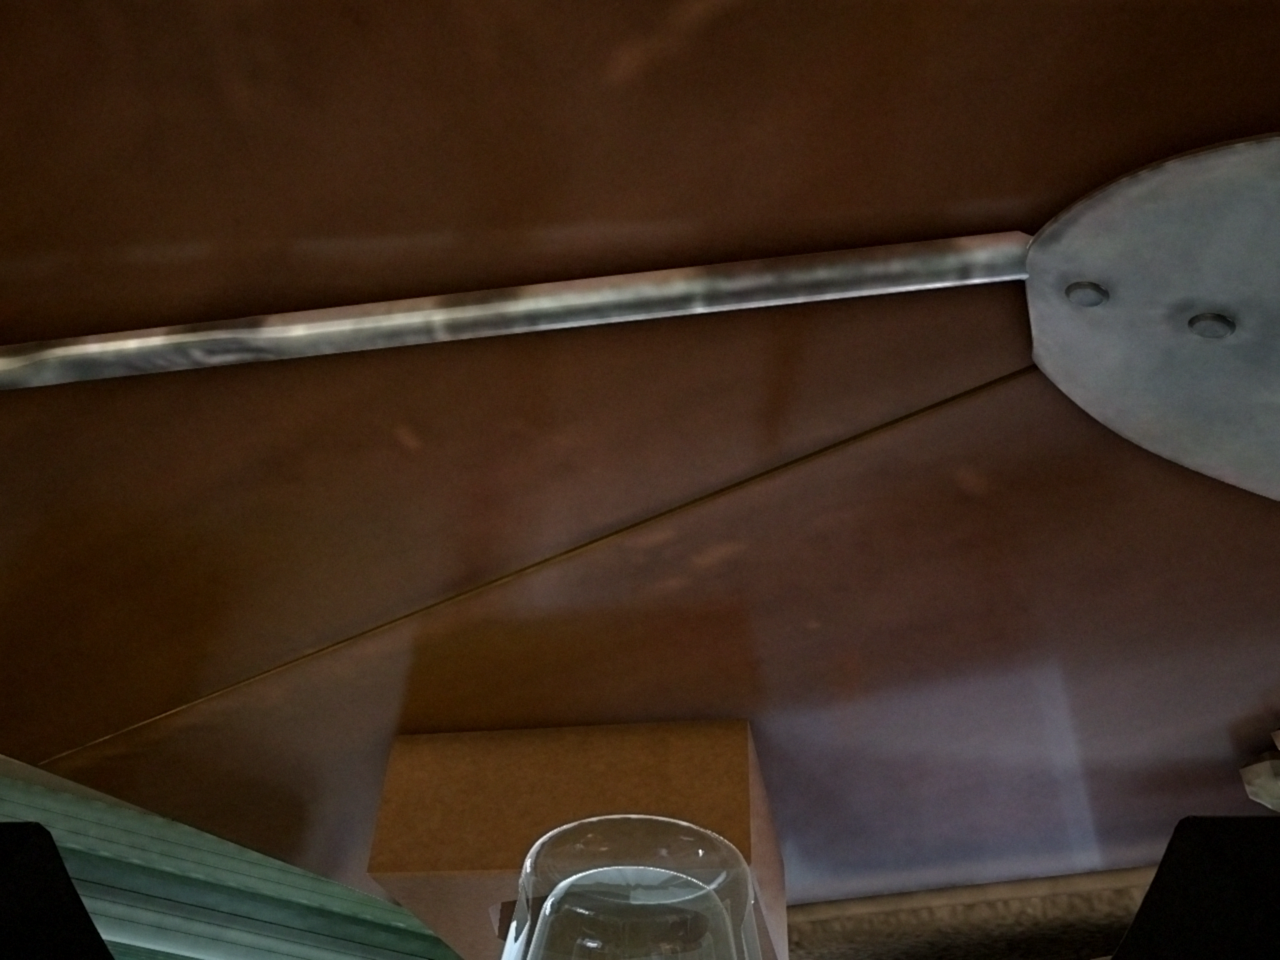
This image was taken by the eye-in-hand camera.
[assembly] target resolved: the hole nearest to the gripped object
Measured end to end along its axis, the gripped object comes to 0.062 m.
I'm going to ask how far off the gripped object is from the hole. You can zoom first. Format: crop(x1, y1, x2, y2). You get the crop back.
crop(360, 310, 1010, 960)
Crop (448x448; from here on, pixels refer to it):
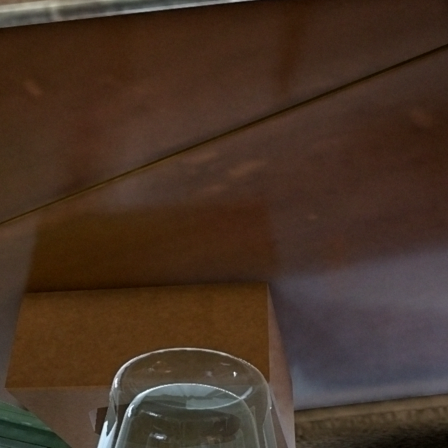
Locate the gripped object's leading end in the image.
(191, 381)
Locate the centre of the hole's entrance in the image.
(164, 426)
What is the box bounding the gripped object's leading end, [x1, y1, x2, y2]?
[115, 344, 267, 414]
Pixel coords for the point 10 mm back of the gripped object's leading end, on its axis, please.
(189, 424)
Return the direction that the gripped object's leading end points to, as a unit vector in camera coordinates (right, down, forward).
[0.04, -0.70, 0.71]
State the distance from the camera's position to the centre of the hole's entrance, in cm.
22.6 cm
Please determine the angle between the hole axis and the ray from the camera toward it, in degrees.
74°
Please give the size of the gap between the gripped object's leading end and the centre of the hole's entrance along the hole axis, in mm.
2.8 mm
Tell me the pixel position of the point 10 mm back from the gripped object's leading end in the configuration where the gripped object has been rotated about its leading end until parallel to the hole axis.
(189, 426)
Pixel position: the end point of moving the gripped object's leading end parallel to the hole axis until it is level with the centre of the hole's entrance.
(191, 370)
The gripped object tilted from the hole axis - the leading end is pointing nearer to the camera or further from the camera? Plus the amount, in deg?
Further, 6°
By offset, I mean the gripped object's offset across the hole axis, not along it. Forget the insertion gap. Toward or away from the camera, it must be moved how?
Away from the camera
